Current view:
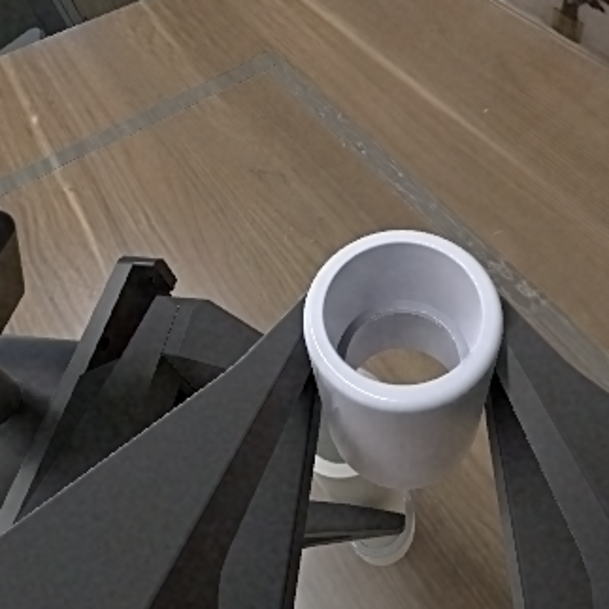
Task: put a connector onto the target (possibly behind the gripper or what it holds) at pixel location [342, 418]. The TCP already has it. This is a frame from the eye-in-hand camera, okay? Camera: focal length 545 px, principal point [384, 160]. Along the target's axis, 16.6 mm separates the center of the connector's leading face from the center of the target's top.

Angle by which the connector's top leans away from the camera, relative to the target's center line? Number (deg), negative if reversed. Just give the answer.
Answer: 4
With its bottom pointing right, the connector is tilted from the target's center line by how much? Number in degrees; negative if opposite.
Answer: -3
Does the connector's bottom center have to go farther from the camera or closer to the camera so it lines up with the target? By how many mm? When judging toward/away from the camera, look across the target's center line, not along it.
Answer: farther, 5.8 mm
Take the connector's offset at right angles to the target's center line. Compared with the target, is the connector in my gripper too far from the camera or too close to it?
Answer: It's too close to the camera.
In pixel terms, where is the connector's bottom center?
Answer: [402, 405]
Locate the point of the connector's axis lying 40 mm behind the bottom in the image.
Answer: [402, 312]
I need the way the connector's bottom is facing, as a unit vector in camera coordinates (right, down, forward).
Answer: [0.03, 0.71, 0.71]
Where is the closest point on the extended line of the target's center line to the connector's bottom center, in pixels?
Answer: [334, 397]
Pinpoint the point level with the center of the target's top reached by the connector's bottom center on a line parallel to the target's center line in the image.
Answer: [404, 426]
